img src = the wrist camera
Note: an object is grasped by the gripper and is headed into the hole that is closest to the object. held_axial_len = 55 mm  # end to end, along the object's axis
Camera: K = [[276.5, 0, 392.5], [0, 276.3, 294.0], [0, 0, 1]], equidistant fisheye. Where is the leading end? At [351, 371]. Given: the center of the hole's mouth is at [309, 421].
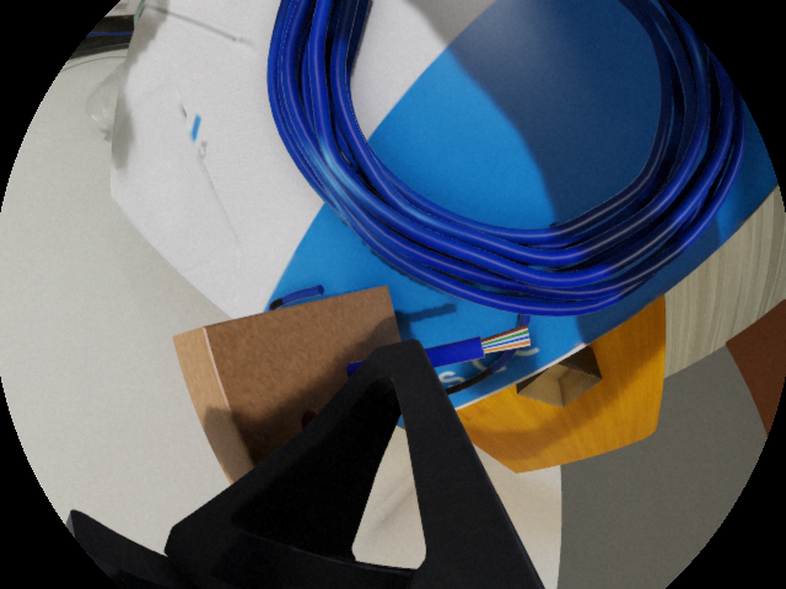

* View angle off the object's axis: 57 deg
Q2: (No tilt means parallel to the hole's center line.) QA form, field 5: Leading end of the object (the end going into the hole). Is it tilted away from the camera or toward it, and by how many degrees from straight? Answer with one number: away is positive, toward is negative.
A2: -2°
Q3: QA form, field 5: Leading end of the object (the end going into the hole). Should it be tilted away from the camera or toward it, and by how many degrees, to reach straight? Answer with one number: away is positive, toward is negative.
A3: 2°
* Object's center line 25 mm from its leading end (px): [424, 359]
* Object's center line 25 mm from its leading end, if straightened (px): [424, 364]
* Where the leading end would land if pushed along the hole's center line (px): [319, 373]
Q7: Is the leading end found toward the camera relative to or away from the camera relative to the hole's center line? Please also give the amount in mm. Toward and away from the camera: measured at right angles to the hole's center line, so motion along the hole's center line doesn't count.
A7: 5 mm away
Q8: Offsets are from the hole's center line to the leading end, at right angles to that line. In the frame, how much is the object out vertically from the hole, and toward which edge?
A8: 17 mm, toward the top edge
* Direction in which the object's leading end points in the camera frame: [-0.90, 0.26, 0.36]
